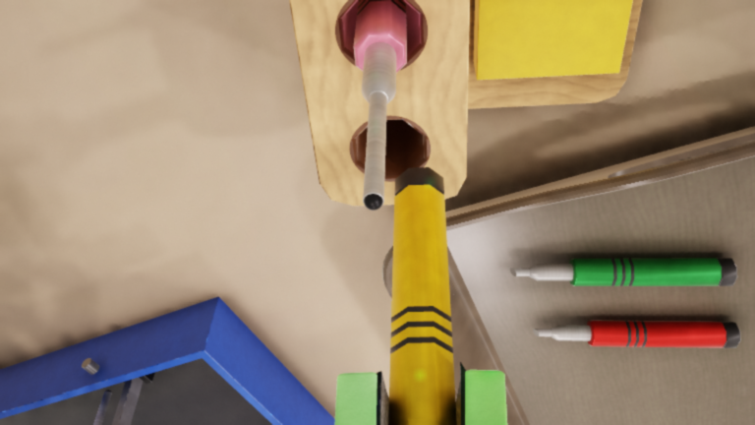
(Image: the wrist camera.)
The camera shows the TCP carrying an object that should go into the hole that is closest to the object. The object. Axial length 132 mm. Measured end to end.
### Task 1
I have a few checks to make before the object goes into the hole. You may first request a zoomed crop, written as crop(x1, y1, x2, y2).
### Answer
crop(220, 60, 550, 390)
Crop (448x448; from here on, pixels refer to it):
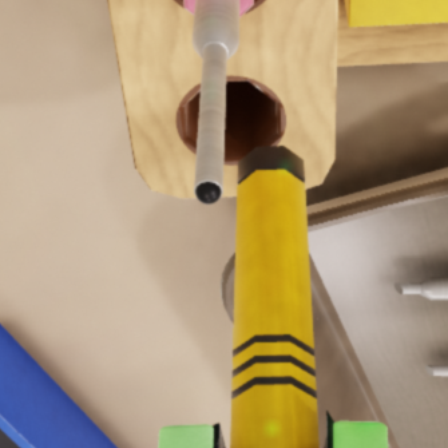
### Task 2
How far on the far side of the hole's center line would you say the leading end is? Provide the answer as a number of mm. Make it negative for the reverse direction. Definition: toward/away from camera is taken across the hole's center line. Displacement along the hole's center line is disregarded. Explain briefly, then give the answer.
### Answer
Leading end at (271, 168), hole at (231, 122)
Gap along the axis ≈ 21.2 mm
Pushed straight in, it lands at (269, 107)
Its miss has a component of 14.9 px toward the camera
Scale that way ≈ 3.73 px/mm
Offset = 14.9 / 3.73 = 4.0 mm
So: -4.0
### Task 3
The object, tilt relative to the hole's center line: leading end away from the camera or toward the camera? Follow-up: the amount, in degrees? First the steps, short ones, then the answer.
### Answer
If it were straight, the object would be seen about 39° from end-on
It's seen about 41° from end-on
Its rear end leans 41 - 39 = 2° away from the camera, so its leading end points toward the camera
So: 2 degrees toward
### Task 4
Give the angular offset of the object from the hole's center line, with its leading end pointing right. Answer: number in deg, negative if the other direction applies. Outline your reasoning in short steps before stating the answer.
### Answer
Leading end at (271, 168)
50 mm back along its center line: (273, 372)
If it were straight, that would be at (277, 365)
The difference has a component of 3.5 px left
At about 6.28 px/mm, that's 3.5 / 6.28 = 0.6 mm
Its rear end leans asin(0.6 / 50) = 1° that way, so its leading end points right
So: 1
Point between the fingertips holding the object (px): (273, 438)
